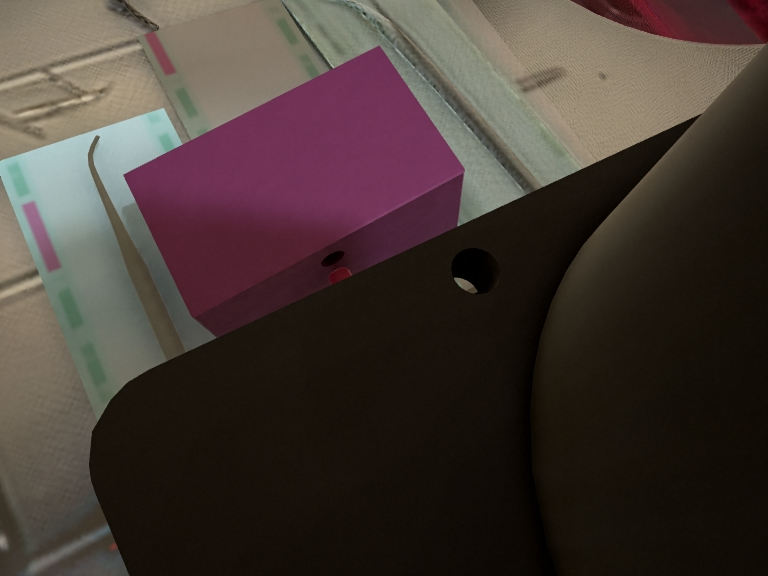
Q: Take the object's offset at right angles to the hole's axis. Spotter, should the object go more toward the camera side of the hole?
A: Yes

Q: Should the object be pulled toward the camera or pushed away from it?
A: pulled
